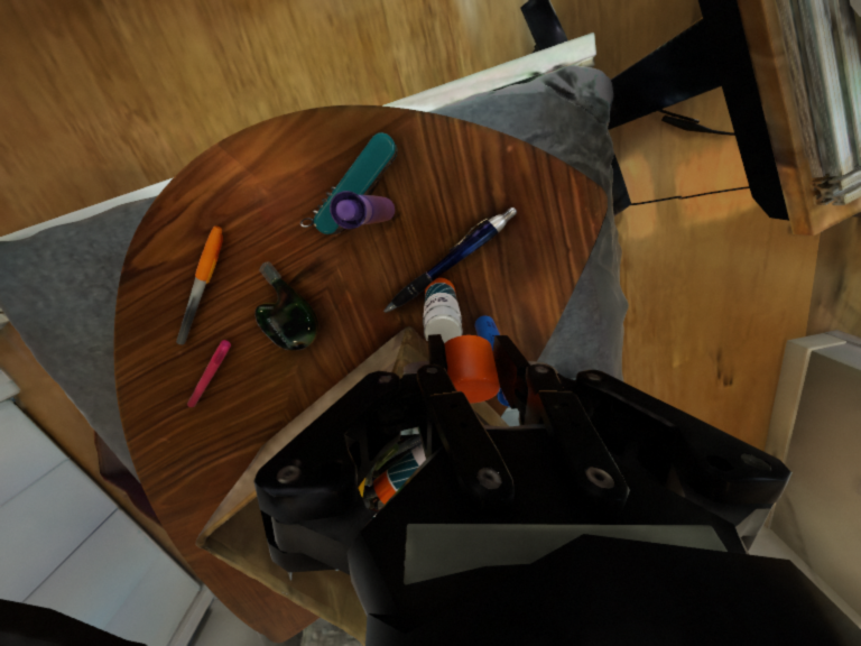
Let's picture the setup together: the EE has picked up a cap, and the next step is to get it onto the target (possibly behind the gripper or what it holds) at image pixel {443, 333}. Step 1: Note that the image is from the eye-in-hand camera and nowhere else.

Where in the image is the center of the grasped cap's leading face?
[465, 349]

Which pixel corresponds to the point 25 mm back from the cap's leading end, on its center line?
[471, 392]

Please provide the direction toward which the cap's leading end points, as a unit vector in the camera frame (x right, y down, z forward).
[-0.03, -0.78, 0.63]

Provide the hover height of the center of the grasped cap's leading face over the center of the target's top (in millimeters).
29.2 mm

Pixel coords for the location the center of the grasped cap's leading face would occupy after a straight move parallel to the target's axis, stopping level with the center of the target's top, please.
[461, 329]

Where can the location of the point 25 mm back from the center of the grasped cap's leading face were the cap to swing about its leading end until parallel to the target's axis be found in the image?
[470, 373]

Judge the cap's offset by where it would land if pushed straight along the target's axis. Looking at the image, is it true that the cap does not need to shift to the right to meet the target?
Yes

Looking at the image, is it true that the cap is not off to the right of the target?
No

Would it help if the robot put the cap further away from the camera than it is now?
Yes

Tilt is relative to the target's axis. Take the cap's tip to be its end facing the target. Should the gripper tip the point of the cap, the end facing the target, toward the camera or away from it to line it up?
Away from it

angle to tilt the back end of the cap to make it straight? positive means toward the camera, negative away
+30°
